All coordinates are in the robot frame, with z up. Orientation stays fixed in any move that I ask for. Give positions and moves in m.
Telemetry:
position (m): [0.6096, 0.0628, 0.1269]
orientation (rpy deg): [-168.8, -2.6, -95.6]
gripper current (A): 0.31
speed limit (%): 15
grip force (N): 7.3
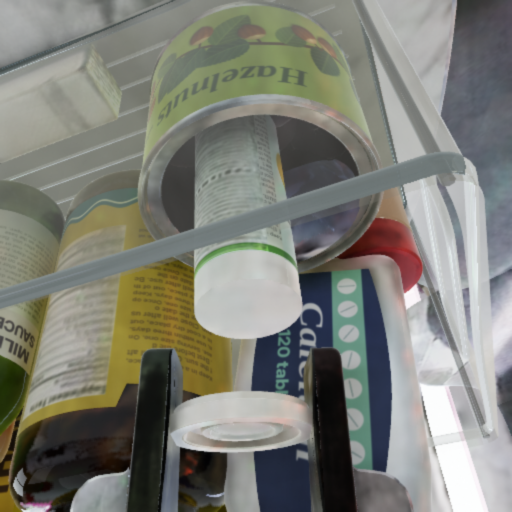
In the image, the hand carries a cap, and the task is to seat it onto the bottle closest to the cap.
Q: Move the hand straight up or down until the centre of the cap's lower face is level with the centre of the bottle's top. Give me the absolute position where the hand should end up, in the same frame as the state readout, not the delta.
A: [0.6096, 0.0628, 0.0988]

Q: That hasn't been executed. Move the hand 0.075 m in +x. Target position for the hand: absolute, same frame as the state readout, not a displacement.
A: [0.6846, 0.0628, 0.1269]
